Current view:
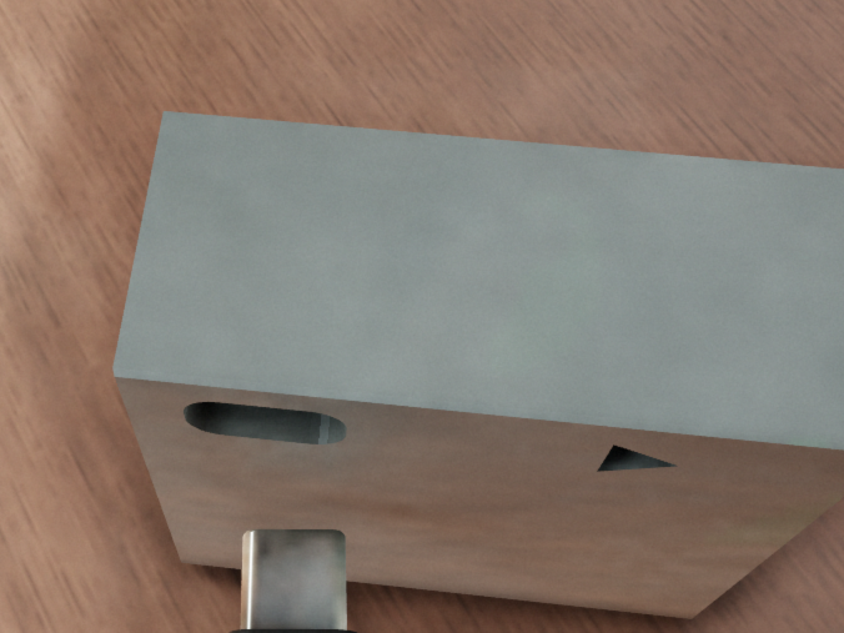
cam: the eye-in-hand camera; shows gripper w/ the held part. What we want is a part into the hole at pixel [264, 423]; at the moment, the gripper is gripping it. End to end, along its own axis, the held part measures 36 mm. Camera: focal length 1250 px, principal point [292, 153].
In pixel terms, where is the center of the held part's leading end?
[294, 532]
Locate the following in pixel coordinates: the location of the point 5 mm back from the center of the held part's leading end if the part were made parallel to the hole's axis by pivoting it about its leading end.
[287, 596]
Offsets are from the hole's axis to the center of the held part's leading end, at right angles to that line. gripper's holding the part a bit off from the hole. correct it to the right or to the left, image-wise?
to the left
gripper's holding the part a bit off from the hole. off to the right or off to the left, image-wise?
to the right
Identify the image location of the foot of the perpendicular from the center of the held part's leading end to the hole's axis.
[258, 476]
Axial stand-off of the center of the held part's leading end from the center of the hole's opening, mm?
3.9 mm
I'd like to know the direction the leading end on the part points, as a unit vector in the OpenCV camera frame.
[0.01, -0.85, 0.53]
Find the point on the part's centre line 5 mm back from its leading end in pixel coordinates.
[293, 596]
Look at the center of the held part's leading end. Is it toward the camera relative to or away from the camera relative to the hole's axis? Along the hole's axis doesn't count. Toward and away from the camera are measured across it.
Away
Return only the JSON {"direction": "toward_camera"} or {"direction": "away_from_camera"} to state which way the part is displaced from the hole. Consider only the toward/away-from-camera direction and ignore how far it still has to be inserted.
{"direction": "away_from_camera"}
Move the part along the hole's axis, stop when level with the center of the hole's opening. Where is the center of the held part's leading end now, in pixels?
[299, 485]
